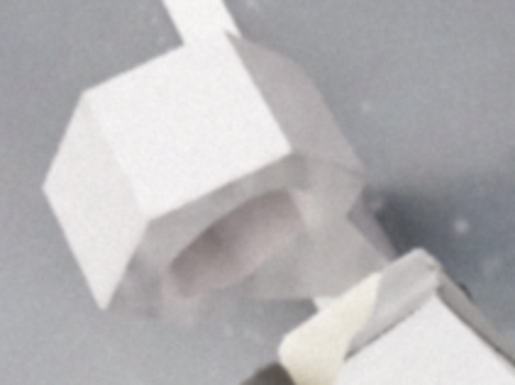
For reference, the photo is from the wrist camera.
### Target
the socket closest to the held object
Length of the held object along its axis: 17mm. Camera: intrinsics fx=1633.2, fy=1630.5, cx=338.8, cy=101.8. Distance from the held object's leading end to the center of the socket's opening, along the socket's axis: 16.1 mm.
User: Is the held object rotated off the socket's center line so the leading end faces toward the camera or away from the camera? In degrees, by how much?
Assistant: 13.3° toward
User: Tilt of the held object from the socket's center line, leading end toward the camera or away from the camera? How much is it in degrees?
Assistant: 13.3° toward
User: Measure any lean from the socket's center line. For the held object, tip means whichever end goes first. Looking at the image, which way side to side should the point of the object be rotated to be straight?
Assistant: Right
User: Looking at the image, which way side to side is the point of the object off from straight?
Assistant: Left
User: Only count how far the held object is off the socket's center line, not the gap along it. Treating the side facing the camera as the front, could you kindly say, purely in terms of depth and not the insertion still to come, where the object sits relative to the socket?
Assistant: In front of it
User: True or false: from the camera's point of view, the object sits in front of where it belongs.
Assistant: True
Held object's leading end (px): (335, 304)
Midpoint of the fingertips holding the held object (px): (349, 335)
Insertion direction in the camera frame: [-0.46, -0.75, 0.48]
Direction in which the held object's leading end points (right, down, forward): [-0.52, -0.82, 0.26]
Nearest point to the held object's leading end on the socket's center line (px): (302, 364)
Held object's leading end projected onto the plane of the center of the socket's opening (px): (266, 181)
